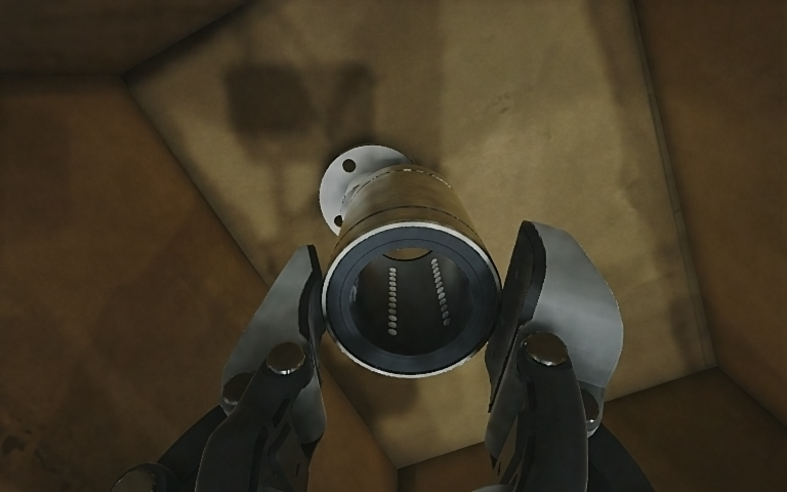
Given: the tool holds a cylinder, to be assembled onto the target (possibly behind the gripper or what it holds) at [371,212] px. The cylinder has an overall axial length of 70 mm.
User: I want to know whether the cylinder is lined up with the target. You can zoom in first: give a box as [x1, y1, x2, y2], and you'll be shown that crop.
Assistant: [290, 140, 530, 380]
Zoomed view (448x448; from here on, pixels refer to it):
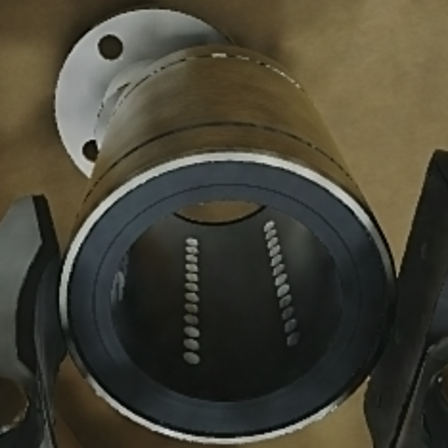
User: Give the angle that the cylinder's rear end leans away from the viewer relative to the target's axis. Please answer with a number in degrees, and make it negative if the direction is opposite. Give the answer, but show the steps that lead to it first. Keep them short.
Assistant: If it were straight, the cylinder would be seen about 20° from end-on
It's seen about 20° from end-on
Its rear end leans 20 - 20 = 0°
=> 0
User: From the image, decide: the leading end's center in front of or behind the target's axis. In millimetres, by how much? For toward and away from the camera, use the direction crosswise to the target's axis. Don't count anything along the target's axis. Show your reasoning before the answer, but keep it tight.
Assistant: Leading end at (214, 152), target at (152, 135)
Gap along the axis ≈ 10.2 mm
Pushed straight on, it lands at (213, 138)
Its miss has a component of 1.2 px away from the viewer
Scale that way ≈ 3.84 px/mm
Offset = 1.2 / 3.84 = 0.3 mm
=> behind, 0.3 mm
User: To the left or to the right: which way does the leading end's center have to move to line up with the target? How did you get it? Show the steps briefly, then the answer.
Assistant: Leading end at (214, 152), target at (152, 135)
Gap along the axis ≈ 10.2 mm
Pushed straight on, it lands at (213, 138)
Its miss has a component of 61.4 px to the right
Scale that way ≈ 4.05 px/mm
Offset = 61.4 / 4.05 = 15.2 mm
=> left
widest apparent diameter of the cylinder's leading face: 218 px
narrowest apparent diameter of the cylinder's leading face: 205 px
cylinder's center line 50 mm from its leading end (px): (222, 249)
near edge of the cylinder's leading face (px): (220, 43)
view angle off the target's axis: 19°
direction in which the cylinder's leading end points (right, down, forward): [0.00, -0.39, 0.92]
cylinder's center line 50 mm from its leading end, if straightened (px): (222, 252)
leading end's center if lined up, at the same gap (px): (150, 149)
